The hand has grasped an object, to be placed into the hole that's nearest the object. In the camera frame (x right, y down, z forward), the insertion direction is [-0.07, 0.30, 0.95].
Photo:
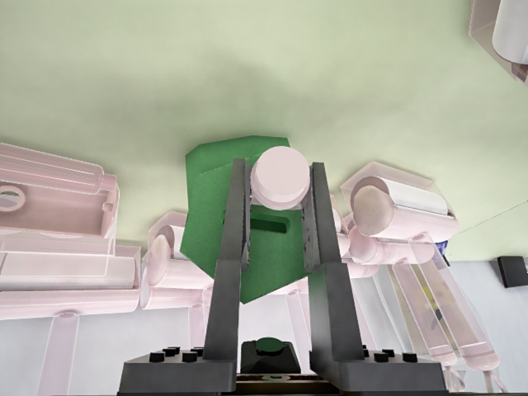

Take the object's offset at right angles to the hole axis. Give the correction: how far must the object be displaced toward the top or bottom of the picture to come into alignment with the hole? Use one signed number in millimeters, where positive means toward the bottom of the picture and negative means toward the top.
+7.8 mm
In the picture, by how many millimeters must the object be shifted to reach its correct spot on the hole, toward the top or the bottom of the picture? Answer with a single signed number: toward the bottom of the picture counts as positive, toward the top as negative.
+7.8 mm
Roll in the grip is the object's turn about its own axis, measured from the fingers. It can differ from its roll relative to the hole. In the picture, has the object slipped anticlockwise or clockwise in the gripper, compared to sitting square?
clockwise
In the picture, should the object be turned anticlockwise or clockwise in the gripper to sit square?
anticlockwise
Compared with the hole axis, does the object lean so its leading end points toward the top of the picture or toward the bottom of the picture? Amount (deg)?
down, 1 degree
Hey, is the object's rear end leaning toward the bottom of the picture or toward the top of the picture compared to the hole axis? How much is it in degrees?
up, 1 degree
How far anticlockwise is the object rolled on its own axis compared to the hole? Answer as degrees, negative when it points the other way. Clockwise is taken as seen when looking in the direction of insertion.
0
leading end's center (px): [271, 204]
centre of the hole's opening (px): [255, 221]
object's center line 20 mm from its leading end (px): [276, 189]
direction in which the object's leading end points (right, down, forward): [-0.07, 0.32, 0.94]
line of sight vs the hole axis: 13 degrees
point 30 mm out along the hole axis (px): [258, 203]
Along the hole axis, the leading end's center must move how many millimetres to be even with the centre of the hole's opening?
Hard to tell when looking along the axis: probably 0 to 8 mm. A look from the side would help.
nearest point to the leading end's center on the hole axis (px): [255, 219]
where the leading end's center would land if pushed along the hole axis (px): [271, 205]
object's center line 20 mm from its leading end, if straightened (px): [276, 190]
